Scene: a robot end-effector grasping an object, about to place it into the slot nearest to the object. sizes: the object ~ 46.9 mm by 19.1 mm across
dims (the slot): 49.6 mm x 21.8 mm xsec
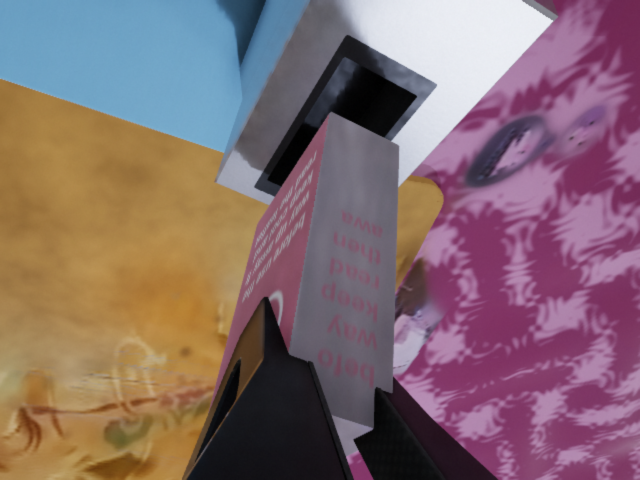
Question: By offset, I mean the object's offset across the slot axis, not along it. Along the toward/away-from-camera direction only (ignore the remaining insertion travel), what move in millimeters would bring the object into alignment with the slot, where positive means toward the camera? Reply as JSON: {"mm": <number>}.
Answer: {"mm": 2}
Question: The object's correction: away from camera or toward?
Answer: Toward the camera.
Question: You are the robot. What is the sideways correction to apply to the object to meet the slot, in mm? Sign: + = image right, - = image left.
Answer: +2 mm
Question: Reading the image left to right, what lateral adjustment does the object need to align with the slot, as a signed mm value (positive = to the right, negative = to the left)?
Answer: +2 mm
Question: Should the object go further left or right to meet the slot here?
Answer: right
